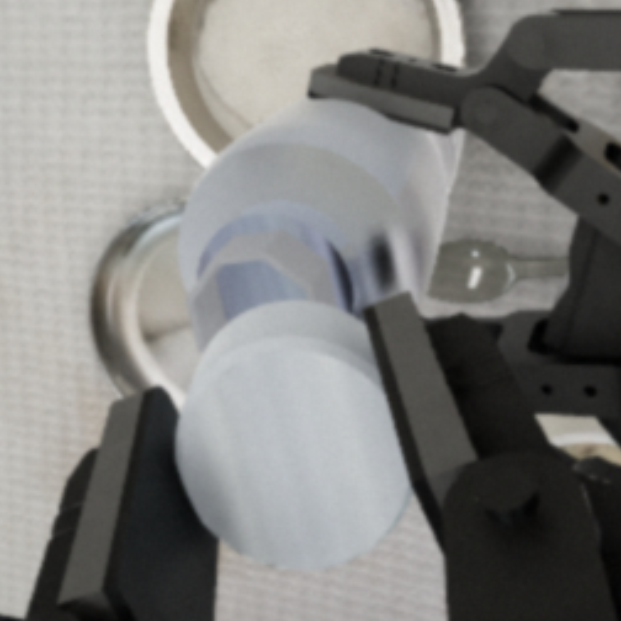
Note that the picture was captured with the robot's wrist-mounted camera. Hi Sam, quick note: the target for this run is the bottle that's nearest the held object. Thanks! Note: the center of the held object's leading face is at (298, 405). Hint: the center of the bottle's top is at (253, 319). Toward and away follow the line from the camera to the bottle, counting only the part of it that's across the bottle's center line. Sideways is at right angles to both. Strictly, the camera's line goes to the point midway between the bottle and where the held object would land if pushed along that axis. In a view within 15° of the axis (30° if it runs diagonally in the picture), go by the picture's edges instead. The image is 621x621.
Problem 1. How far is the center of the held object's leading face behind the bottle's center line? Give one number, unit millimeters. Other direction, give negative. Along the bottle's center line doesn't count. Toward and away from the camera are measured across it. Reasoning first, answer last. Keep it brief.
Leading end at (298, 405), bottle at (253, 319)
Gap along the axis ≈ 26.3 mm
Pushed straight on, it lands at (333, 329)
Its miss has a component of 33.6 px toward the viewer
Scale that way ≈ 5.09 px/mm
Offset = 33.6 / 5.09 = 6.6 mm
Answer: -6.6
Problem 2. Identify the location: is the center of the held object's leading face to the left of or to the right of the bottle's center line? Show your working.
Leading end at (298, 405), bottle at (253, 319)
Gap along the axis ≈ 26.3 mm
Pushed straight on, it lands at (333, 329)
Its miss has a component of 74.1 px to the right
Scale that way ≈ 5.8 px/mm
Offset = 74.1 / 5.8 = 12.8 mm
Answer: Right
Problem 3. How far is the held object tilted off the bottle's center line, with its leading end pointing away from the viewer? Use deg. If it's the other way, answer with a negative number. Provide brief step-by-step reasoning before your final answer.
Leading end at (298, 405)
10 mm back along its center line: (295, 436)
If it were straight, that would be at (281, 441)
The difference has a component of 11.7 px toward the viewer
At about 6.39 px/mm, that's 11.7 / 6.39 = 1.8 mm
Its rear end leans asin(1.8 / 10) = 10° that way, so its leading end points away from the viewer
Answer: 10
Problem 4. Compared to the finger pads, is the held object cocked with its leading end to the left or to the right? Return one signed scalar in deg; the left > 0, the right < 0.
0
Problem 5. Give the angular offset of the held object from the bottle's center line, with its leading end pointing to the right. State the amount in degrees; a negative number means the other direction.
-7
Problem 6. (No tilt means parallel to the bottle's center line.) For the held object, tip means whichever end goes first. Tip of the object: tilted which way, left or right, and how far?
7° to the left
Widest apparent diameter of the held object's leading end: 218 px
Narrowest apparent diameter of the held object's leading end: 205 px
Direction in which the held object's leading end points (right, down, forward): [0.13, -0.08, 0.99]
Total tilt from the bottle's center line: 13°
